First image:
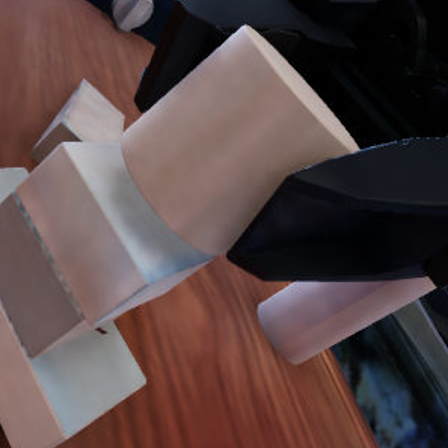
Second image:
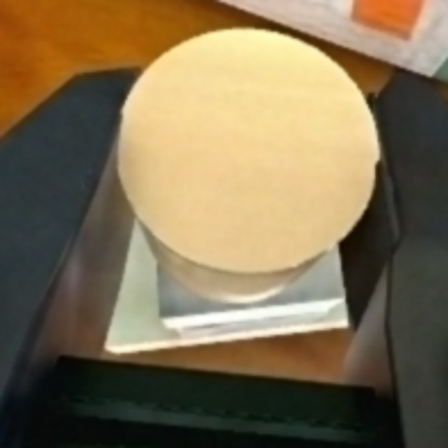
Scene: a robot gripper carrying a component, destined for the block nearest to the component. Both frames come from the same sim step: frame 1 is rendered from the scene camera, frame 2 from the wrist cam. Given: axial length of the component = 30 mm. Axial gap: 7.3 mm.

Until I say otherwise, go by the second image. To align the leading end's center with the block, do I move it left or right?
right
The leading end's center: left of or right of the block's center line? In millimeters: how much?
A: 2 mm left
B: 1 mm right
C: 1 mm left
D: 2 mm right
A
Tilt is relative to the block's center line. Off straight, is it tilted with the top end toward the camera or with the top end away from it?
Top toward
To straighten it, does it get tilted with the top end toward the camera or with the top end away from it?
Top away
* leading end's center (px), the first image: (175, 189)
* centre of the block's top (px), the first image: (143, 202)
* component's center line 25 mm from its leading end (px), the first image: (280, 105)
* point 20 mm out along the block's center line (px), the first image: (218, 139)
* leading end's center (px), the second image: (234, 206)
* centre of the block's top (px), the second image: (244, 219)
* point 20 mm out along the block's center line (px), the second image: (253, 179)
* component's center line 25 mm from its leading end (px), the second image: (245, 152)
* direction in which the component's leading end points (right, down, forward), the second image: [-0.06, 0.44, 0.90]
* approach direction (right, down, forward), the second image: [-0.05, 0.48, 0.88]
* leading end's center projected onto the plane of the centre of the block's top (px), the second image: (232, 219)
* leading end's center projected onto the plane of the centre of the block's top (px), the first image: (148, 211)
